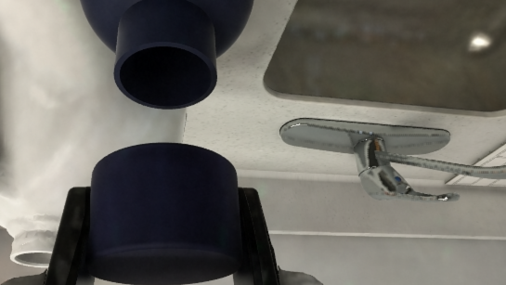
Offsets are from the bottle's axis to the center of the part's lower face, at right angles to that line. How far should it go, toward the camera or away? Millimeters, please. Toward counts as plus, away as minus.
-4 mm
